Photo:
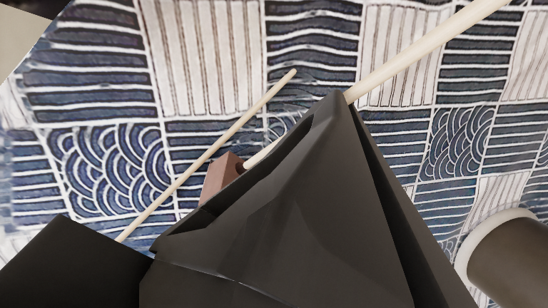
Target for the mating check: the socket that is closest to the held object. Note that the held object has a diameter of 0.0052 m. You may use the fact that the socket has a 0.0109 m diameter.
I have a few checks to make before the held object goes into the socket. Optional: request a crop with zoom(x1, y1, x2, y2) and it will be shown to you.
zoom(190, 120, 290, 220)
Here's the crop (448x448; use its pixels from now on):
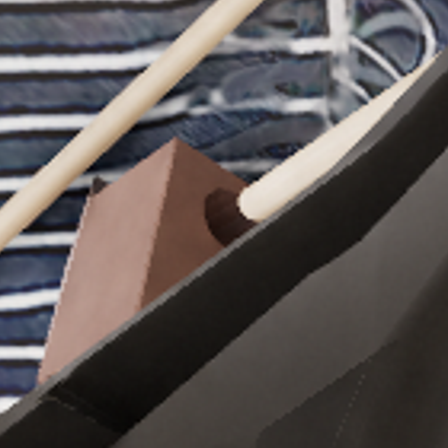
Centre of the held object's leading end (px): [253, 205]
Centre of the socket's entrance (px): [231, 220]
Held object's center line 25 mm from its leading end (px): [347, 142]
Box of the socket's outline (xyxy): [203, 188, 257, 252]
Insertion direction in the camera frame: [-0.73, 0.45, 0.51]
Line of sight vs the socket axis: 50 deg
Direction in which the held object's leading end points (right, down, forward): [-0.57, 0.36, 0.74]
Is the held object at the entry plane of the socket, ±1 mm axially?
No
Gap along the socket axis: 8.3 mm
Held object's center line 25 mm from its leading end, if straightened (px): [378, 126]
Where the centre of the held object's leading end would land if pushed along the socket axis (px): [216, 228]
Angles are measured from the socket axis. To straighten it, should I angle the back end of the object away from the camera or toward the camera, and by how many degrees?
Away from the camera, 16 degrees
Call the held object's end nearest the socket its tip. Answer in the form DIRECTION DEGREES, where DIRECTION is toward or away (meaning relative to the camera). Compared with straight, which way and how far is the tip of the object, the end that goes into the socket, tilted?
away 16
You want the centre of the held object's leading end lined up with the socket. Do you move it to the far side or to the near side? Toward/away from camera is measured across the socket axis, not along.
Far side
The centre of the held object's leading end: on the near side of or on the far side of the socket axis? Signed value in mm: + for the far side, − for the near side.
-3.9
